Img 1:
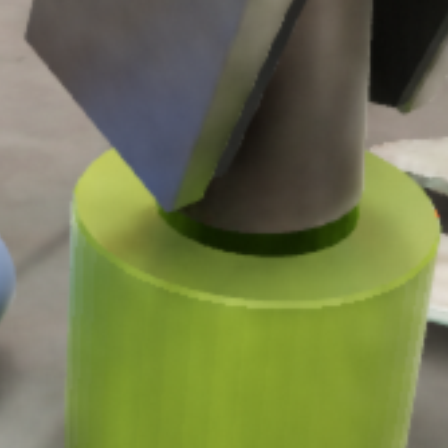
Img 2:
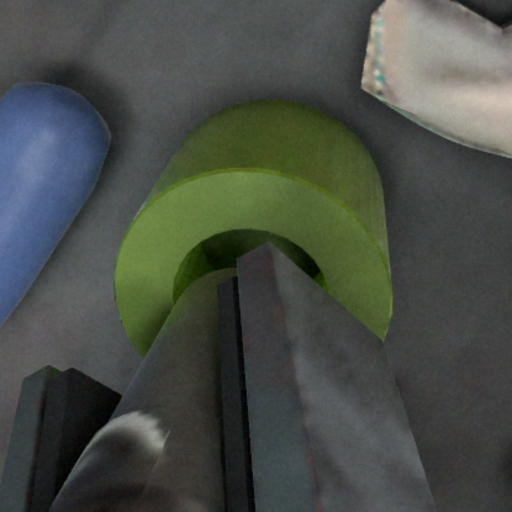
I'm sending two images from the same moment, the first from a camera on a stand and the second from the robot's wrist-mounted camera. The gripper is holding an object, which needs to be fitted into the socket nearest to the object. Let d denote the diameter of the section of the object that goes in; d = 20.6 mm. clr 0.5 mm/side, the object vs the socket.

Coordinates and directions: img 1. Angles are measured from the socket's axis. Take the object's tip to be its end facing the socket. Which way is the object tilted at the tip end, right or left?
Right
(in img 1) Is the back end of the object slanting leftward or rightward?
It slants leftward.
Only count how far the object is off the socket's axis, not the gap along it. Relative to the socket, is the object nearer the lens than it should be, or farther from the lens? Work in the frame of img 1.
Nearer
